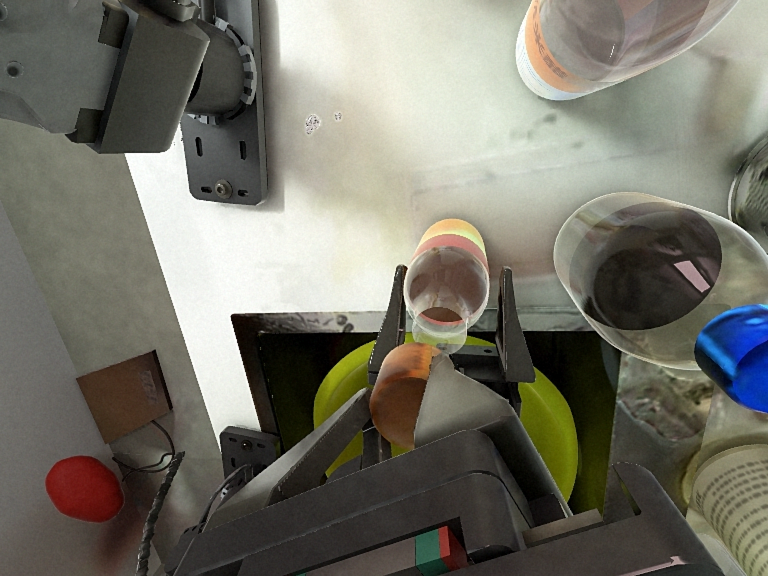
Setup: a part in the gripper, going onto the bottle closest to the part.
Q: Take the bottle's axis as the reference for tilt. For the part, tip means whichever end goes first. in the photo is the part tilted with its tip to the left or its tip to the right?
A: left
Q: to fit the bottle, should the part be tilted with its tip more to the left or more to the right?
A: right
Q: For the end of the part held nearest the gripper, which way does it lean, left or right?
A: right
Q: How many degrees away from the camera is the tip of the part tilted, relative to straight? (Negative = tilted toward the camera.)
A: 8°
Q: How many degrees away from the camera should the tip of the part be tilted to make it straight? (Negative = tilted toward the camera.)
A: -8°
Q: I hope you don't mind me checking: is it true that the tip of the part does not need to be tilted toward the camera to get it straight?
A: No
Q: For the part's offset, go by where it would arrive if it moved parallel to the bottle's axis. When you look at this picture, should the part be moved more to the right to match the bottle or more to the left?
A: right
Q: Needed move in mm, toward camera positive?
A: 10.3 mm
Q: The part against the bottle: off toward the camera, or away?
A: away
